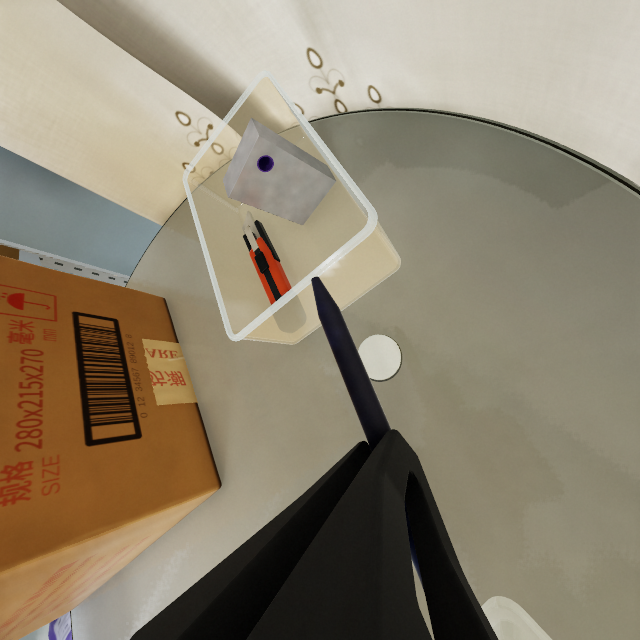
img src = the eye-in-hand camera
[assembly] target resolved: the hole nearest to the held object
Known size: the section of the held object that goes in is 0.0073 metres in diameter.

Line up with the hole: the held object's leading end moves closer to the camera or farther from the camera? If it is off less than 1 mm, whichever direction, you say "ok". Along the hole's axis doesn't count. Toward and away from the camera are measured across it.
Farther
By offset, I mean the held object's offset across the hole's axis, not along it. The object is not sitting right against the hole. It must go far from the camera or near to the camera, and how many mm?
Far from the camera, by 2 mm.
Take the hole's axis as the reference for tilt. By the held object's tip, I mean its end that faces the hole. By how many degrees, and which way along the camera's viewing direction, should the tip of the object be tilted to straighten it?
5° away from the camera
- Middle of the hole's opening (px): (265, 163)
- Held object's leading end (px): (314, 277)
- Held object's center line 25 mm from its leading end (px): (334, 324)
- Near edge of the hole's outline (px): (262, 157)
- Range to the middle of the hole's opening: 19.1 cm
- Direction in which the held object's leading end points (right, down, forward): [-0.35, -0.88, 0.34]
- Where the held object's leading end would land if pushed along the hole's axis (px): (264, 160)
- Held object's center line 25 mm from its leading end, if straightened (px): (334, 323)
